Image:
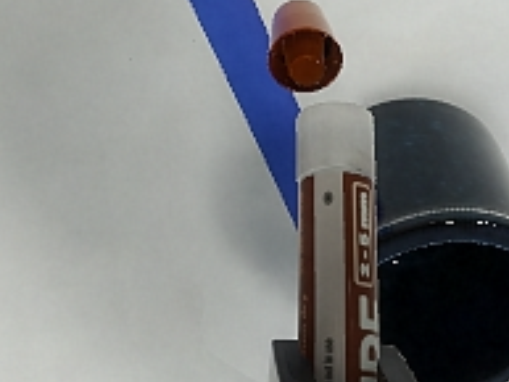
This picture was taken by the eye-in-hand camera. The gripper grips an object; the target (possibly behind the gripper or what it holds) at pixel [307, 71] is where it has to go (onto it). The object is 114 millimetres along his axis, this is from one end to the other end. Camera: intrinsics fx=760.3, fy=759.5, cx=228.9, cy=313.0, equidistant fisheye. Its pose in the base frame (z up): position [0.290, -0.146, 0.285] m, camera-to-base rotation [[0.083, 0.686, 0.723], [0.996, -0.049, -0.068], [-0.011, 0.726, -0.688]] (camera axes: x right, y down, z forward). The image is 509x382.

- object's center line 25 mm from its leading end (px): (337,218)

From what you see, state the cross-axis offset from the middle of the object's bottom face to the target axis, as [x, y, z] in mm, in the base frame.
[-6.6, -5.5, 0.0]

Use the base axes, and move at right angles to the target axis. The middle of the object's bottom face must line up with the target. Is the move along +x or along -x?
-x
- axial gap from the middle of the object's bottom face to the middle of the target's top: 11 mm
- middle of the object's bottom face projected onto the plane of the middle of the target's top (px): (330,94)

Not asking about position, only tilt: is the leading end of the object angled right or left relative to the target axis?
right

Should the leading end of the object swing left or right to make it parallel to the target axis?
left
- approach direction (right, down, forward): [0.01, -0.73, 0.69]

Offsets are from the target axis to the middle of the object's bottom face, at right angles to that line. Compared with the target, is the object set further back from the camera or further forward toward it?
Further back
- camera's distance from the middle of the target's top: 18.6 cm
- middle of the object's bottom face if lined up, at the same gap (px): (310,95)

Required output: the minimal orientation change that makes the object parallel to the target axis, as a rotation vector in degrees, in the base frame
[-3, -32, 0]
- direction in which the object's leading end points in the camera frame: [0.02, -0.98, 0.19]
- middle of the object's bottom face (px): (334,118)

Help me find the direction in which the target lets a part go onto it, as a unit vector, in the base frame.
[0.00, 0.00, -1.00]

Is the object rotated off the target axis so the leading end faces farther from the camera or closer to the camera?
closer
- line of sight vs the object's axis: 64°
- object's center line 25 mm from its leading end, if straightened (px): (346,181)
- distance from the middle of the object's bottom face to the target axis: 9 mm
